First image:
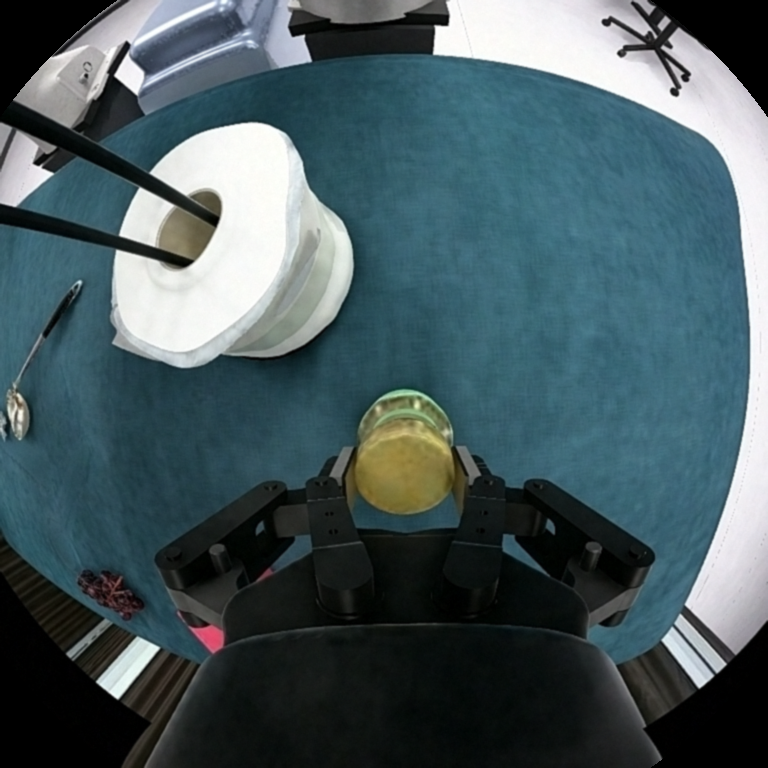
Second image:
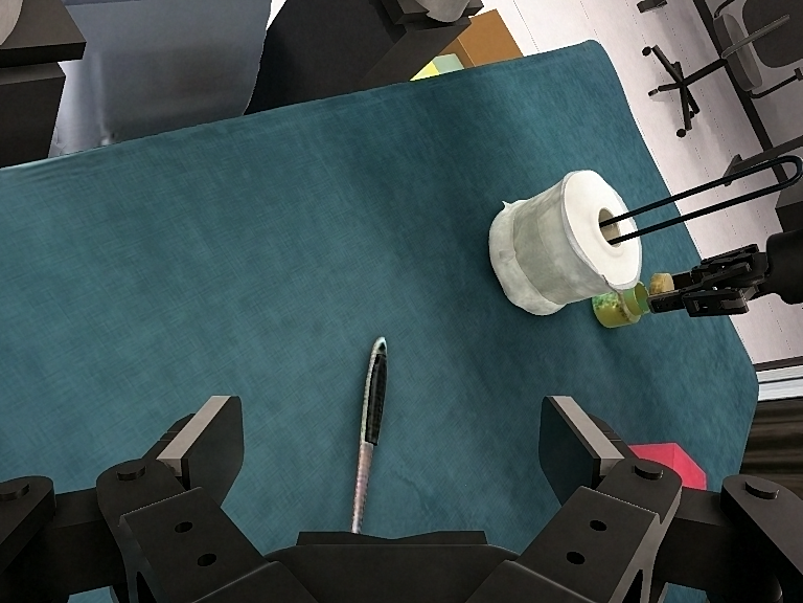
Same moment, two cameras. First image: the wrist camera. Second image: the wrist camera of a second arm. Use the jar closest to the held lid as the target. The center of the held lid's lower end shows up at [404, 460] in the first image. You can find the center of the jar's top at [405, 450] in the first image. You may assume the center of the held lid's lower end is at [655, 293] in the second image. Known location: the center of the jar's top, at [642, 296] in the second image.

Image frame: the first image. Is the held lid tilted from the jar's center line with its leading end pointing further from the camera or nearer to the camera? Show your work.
If it were straight, the held lid would be seen about 19° from end-on
It's seen about 35° from end-on
Its rear end leans 35 - 19 = 16° further from the camera, so its leading end points nearer to the camera
Final answer: Nearer
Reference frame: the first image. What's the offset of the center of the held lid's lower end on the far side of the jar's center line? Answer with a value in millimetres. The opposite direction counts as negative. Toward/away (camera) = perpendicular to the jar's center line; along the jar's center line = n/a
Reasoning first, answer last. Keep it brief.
The first image: leading end at [404, 460], jar at [405, 450]
The second image: leading end at [655, 293], jar at [642, 296]
Let g be the gap along the axis, d the offset away from the first image's camera, and s the offset to the right in the first image
s ≈ -0.6 mm
In the first image it looks 5.0 mm out along the axis: 0.3 g + 0.95 d + 0.01 s = 5.0
In the second image it looks 15.4 mm out along the axis: 0.92 g + 0.14 d + 0.37 s = 15.4
Solving: g = 17.0 mm, d = -0.1 mm
Final answer: -0.1
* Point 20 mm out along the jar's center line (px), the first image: [405, 462]
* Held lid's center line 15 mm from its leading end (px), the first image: [404, 479]
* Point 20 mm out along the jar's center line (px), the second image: [658, 292]
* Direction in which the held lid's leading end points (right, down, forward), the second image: [-0.73, 0.03, 0.68]
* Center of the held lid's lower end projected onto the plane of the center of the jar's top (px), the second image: [642, 297]
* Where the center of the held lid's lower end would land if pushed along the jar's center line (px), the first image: [404, 450]
